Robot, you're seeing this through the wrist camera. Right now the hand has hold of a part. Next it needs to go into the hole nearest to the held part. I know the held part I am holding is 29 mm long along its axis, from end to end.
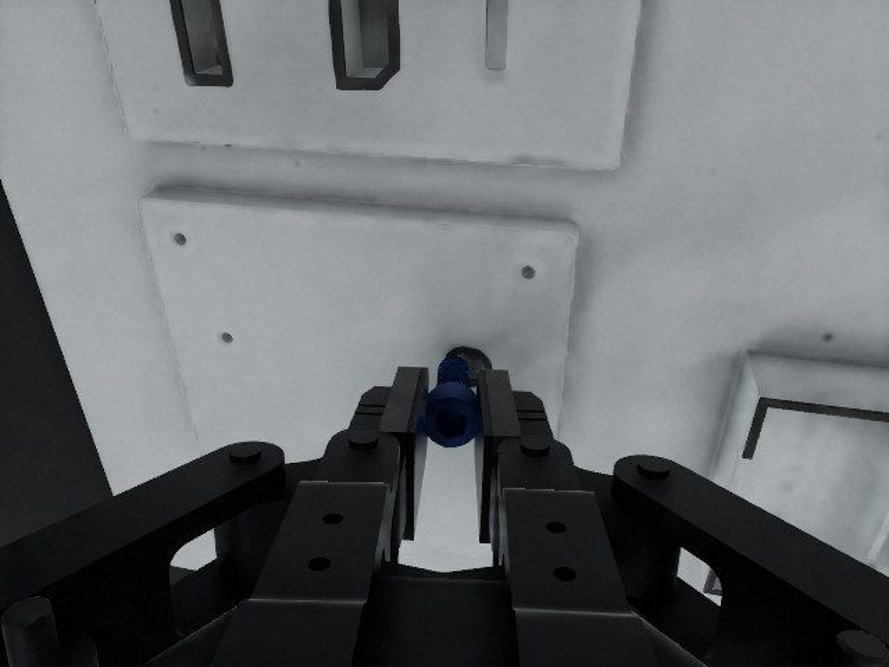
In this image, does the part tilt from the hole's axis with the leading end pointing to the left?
Yes
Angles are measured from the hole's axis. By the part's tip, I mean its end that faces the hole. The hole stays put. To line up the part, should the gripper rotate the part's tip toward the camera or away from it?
Rotate the tip 13° toward the camera.
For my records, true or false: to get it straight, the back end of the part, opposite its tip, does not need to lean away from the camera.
False
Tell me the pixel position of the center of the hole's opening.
(468, 367)
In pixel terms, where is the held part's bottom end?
(453, 369)
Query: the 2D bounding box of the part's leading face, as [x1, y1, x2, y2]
[438, 355, 469, 383]
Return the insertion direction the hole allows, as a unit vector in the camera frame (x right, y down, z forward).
[0.22, -0.52, 0.83]
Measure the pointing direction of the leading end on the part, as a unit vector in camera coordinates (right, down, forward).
[0.03, -0.37, 0.93]
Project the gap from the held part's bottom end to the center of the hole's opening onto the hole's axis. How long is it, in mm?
1.9 mm
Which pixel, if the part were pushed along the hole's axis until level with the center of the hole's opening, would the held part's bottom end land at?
(455, 365)
